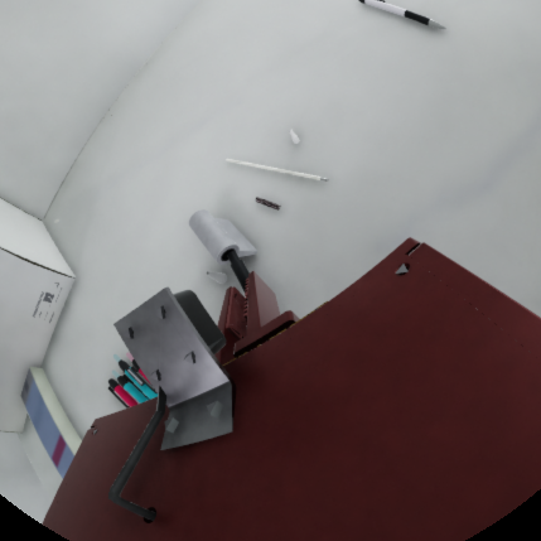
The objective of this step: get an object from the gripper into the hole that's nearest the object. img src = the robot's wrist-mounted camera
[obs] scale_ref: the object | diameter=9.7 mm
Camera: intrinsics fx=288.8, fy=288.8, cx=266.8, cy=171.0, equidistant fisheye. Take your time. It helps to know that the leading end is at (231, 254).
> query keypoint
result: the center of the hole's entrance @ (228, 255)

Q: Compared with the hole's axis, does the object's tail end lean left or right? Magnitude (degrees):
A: left, 10°
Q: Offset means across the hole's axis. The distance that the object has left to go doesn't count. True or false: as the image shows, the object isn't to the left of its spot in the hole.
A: True
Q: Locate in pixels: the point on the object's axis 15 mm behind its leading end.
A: (240, 270)
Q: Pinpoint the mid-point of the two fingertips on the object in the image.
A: (250, 292)
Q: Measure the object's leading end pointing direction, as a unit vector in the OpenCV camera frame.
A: [-0.47, -0.57, 0.67]
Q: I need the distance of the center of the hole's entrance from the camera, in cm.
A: 20.6 cm
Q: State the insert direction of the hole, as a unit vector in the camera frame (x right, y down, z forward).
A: [-0.62, -0.48, 0.63]
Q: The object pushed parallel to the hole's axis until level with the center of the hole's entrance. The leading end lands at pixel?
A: (230, 253)
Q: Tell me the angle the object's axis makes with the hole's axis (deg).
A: 10°
